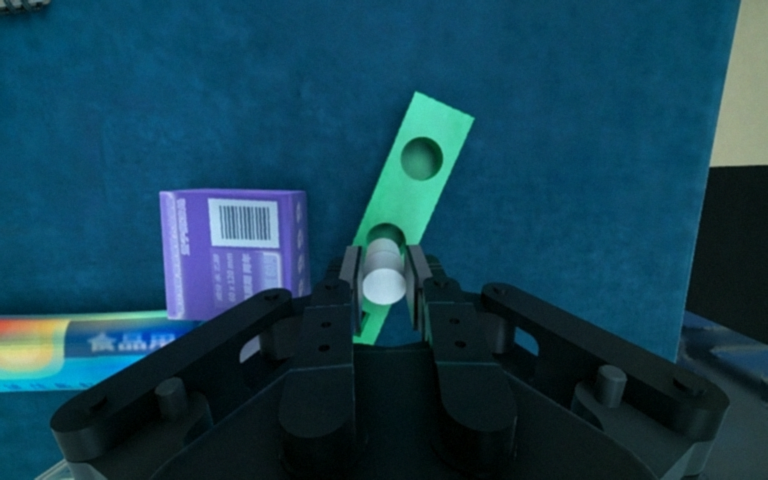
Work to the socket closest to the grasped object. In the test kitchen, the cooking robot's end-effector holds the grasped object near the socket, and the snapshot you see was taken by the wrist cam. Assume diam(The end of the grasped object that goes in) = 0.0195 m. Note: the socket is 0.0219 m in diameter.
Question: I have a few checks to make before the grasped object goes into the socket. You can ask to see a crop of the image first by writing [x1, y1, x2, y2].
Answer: [330, 210, 440, 320]
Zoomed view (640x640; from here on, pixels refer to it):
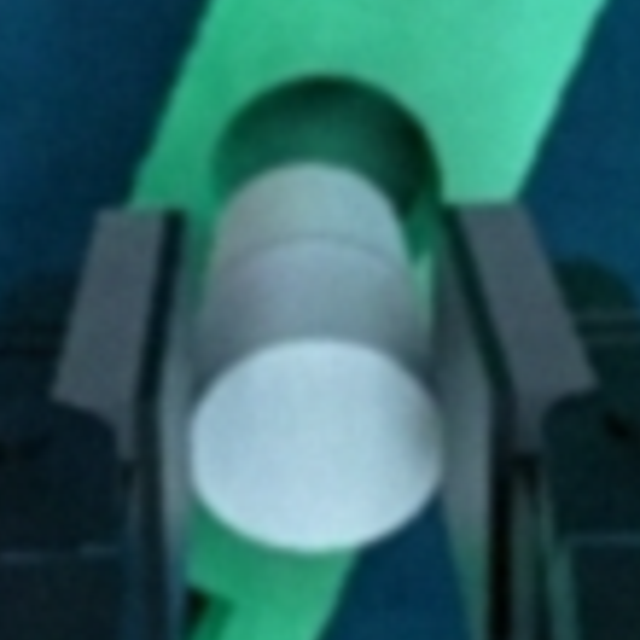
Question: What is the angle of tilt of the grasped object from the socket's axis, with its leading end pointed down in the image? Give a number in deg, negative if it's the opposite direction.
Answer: -20
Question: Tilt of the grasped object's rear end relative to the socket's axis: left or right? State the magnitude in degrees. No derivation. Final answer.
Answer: 0°
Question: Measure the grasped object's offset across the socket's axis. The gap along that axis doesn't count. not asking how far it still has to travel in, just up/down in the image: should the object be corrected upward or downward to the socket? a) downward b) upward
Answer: b
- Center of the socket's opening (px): [323, 193]
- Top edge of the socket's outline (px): [323, 74]
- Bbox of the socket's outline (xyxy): [204, 74, 443, 309]
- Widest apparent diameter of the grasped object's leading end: 188 px
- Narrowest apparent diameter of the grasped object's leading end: 158 px
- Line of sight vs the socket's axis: 11°
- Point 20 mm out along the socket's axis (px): [330, 239]
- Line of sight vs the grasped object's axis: 32°
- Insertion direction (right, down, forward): [-0.02, -0.18, 0.98]
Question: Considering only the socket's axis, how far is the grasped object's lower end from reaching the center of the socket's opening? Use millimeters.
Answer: Unclear from nearly end-on: roughly 0 to 15 mm. A look from the side would settle it.
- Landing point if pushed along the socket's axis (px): [306, 230]
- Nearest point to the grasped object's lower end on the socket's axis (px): [325, 203]
